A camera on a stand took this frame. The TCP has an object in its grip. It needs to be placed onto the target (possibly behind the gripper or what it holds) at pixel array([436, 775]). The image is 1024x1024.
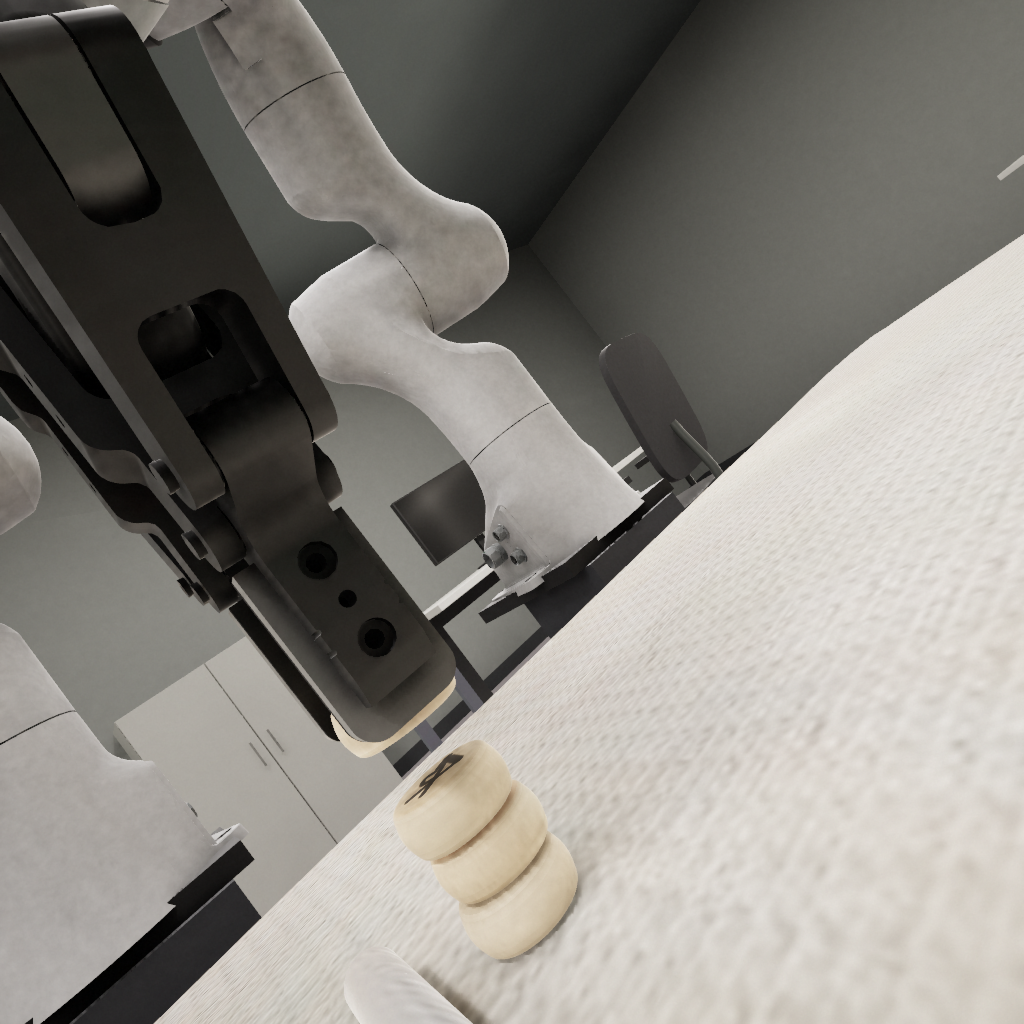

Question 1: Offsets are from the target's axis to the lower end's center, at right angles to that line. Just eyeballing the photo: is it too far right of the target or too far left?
It's too far right.

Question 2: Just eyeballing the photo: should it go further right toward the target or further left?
It should go further left.

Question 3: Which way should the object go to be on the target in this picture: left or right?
left

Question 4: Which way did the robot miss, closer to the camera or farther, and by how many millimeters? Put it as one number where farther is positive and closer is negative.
-5.5 mm

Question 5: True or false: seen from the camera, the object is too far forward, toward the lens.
True

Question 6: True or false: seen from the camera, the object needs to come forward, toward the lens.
False
